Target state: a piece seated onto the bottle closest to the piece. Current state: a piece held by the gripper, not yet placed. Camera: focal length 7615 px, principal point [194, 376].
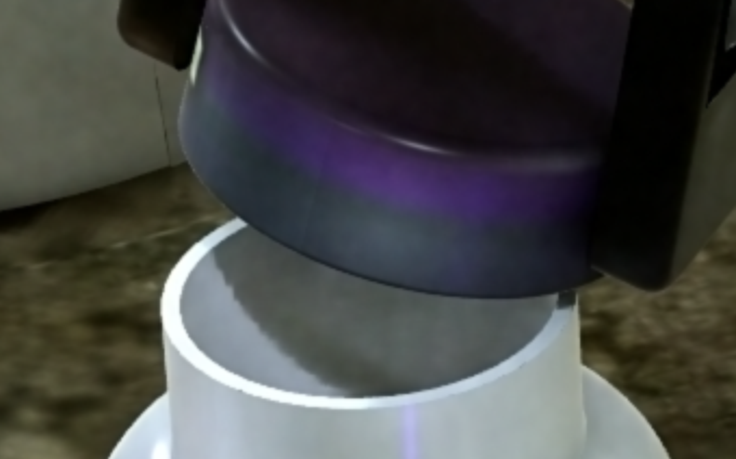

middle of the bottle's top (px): [368, 294]
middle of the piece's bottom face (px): [412, 173]
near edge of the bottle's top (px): [375, 409]
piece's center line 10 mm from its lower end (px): [439, 69]
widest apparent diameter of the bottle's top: 416 px
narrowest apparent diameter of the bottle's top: 220 px
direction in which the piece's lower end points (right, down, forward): [-0.21, 0.84, 0.51]
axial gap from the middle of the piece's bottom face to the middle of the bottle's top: 5.8 mm
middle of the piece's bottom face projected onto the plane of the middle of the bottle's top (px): [415, 234]
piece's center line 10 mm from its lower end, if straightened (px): [405, 68]
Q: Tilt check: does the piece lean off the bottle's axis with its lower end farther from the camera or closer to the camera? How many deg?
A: closer, 1.3°
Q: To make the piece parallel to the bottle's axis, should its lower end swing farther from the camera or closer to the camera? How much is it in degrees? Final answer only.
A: farther, 1.3°
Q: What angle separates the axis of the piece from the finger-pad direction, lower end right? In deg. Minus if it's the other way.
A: +1.3
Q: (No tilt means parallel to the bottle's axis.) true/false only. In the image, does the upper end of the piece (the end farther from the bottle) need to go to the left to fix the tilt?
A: true
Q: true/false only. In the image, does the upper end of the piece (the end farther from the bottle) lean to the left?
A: false
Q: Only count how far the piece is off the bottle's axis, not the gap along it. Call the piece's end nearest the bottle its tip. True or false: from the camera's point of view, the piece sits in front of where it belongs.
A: False
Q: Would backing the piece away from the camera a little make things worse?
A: Yes
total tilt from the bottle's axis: 15.9°
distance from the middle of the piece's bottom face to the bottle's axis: 9.9 mm
